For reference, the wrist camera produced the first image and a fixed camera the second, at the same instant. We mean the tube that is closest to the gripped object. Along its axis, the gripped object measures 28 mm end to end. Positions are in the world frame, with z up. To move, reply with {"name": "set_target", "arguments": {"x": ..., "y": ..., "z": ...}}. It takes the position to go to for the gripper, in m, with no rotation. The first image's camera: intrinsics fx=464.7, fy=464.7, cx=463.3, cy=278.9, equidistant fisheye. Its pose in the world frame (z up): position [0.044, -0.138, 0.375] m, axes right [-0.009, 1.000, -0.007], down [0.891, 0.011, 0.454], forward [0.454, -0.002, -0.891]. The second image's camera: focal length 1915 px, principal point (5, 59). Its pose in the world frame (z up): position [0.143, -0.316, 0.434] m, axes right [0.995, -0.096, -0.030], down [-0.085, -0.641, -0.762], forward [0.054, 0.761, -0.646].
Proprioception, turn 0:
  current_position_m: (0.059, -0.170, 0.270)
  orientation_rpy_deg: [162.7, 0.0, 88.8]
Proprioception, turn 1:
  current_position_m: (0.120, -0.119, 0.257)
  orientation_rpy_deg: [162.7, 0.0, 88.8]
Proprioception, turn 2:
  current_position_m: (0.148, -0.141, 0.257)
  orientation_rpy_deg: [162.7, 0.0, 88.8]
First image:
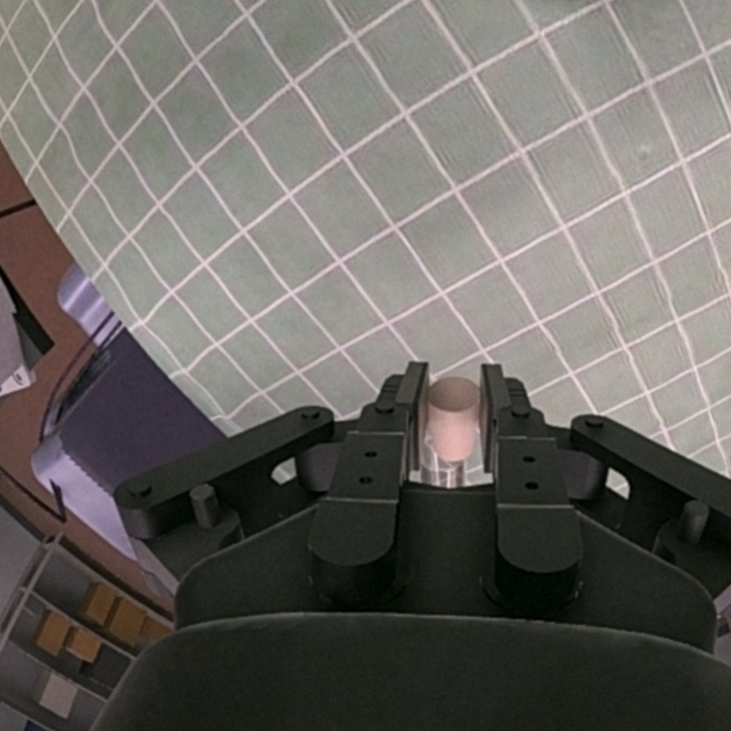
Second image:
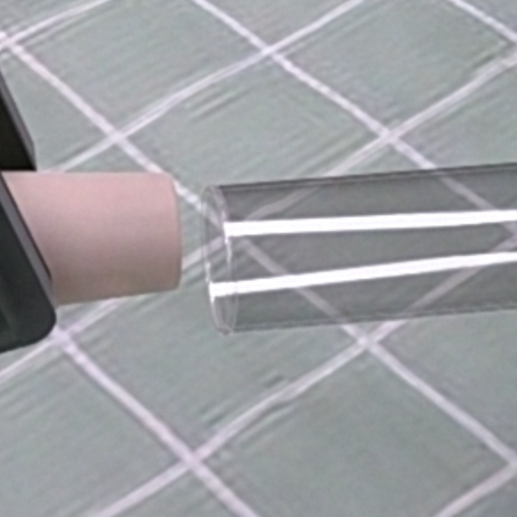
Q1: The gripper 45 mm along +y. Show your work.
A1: Now at (0.148, -0.141, 0.257)
Move by (0.000, 0.045, 0.000)
x: 0.148 + 0.000 = 0.148
y: -0.141 + 0.045 = -0.096
z: 0.257 + 0.000 = 0.257
Final answer: {"name": "set_target", "arguments": {"x": 0.148, "y": -0.096, "z": 0.257}}
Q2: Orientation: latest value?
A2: [162.7, 0.0, 88.8]
